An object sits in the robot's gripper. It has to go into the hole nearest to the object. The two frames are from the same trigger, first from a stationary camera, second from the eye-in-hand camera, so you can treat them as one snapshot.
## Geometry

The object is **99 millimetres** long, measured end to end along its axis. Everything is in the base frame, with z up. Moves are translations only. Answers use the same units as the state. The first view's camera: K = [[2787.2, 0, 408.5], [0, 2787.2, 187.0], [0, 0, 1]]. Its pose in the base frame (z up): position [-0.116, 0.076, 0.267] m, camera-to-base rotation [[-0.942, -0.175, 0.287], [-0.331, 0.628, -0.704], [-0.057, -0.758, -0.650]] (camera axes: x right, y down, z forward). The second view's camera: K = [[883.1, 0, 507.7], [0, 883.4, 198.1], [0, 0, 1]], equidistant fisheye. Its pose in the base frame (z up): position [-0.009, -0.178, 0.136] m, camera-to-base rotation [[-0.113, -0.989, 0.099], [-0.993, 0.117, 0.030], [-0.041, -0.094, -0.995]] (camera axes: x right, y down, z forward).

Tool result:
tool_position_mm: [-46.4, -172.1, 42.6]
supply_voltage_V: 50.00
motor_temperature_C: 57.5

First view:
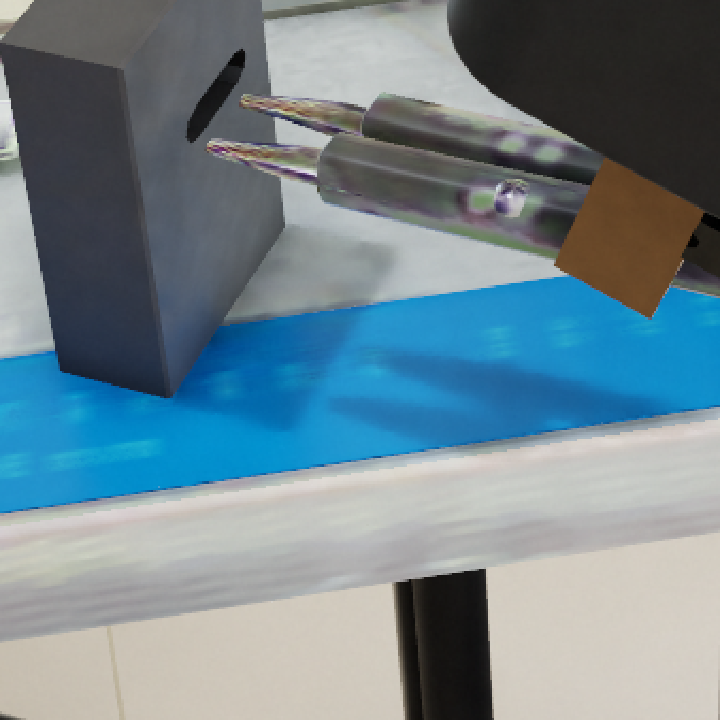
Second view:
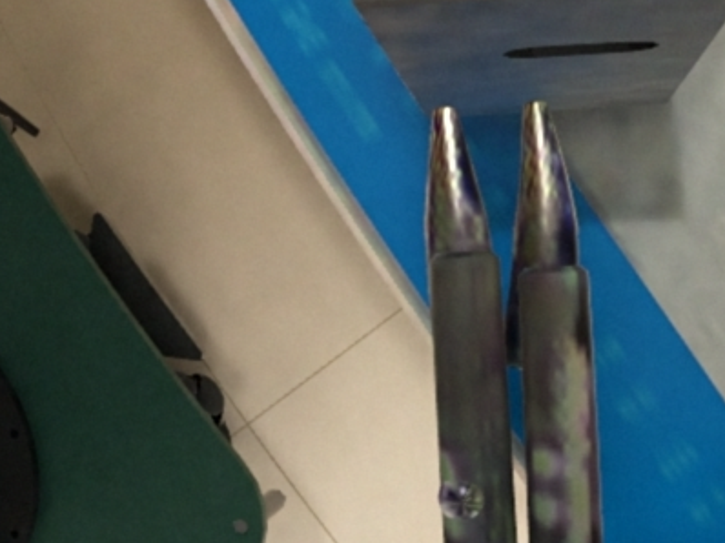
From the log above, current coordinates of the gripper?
[-46.4, -172.1, 42.6]

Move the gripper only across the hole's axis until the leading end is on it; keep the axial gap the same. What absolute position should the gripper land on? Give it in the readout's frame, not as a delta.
[-47.0, -182.8, 37.1]
